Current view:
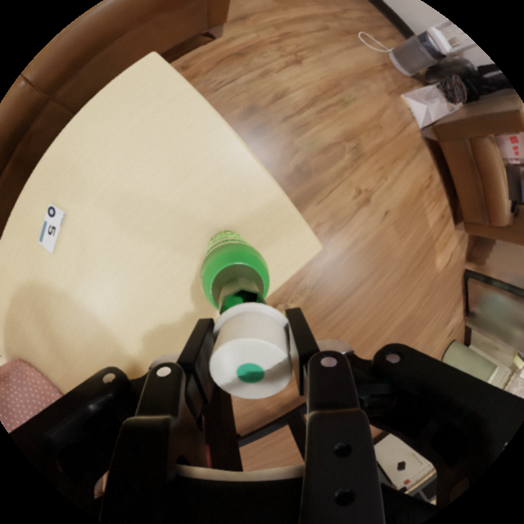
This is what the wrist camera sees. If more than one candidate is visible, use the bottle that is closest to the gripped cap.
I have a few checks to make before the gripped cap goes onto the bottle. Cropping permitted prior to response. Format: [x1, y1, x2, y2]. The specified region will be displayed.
[200, 250, 350, 400]
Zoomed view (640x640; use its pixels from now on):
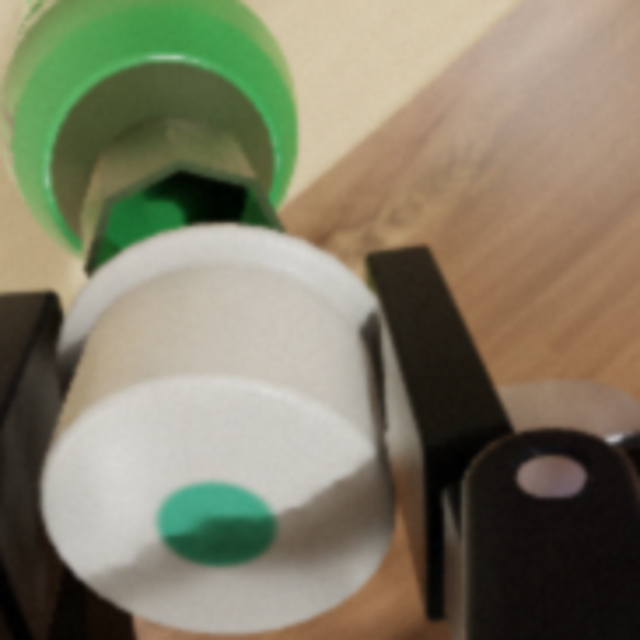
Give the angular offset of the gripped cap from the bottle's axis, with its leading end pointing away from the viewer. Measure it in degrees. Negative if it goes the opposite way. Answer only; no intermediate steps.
4
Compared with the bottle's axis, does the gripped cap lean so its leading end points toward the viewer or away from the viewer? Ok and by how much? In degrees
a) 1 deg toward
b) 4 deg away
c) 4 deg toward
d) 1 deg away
b
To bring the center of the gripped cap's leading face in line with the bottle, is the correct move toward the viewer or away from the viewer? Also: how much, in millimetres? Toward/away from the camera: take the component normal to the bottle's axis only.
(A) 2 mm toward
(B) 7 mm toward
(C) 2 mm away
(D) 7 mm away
C
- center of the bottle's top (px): (189, 257)
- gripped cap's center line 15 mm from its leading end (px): (220, 464)
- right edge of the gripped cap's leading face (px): (399, 342)
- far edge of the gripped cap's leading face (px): (265, 501)
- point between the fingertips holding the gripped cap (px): (223, 346)
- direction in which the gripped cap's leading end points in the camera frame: [0.01, -0.22, 0.98]
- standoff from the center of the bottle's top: 34 mm
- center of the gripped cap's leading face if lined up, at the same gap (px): (230, 394)
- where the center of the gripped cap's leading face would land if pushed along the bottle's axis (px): (187, 242)
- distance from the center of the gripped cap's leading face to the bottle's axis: 2 mm
